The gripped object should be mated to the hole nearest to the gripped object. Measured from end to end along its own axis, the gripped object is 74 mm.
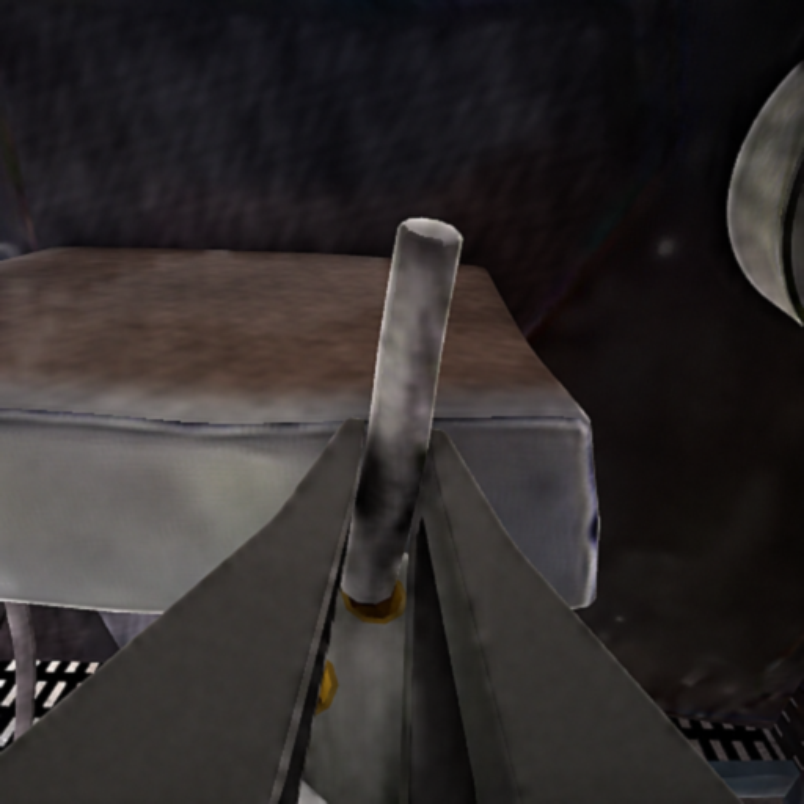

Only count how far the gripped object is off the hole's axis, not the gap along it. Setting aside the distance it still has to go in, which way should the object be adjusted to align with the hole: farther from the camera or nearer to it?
Farther
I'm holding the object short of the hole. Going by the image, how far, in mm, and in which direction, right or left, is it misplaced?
2 mm, left
